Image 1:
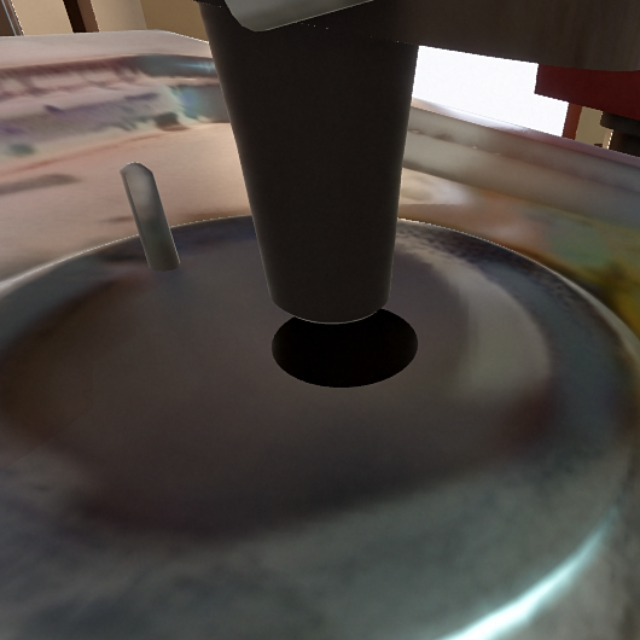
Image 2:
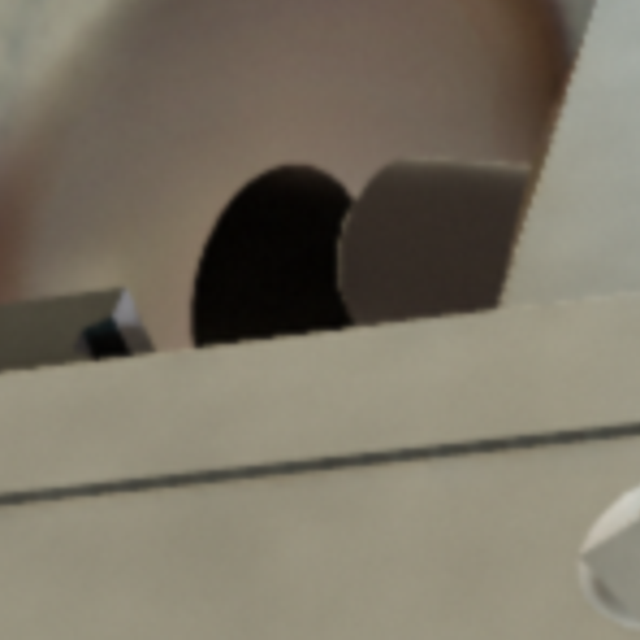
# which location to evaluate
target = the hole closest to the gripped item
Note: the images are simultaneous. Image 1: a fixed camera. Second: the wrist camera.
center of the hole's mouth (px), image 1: [348, 341]
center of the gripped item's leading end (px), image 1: [332, 295]
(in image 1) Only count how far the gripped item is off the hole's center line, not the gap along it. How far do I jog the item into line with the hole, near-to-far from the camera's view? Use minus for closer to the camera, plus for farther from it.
+5 mm
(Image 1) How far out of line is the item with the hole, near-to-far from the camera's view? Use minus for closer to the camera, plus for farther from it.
-5 mm
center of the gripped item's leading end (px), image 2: [395, 251]
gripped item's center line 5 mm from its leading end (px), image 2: [446, 260]
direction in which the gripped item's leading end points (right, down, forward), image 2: [-0.79, -0.12, 0.60]
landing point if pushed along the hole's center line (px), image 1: [337, 363]
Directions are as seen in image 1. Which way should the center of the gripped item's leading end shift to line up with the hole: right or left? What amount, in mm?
2 mm right
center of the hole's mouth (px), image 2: [285, 298]
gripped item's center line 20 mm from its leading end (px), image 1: [324, 141]
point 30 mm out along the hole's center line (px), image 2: [592, 353]
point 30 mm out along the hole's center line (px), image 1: [338, 146]
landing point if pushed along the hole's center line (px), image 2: [278, 233]
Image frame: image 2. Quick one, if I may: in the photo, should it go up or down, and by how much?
Down, 5 mm
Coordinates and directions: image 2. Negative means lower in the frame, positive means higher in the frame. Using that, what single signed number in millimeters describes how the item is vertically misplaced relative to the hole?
+5 mm
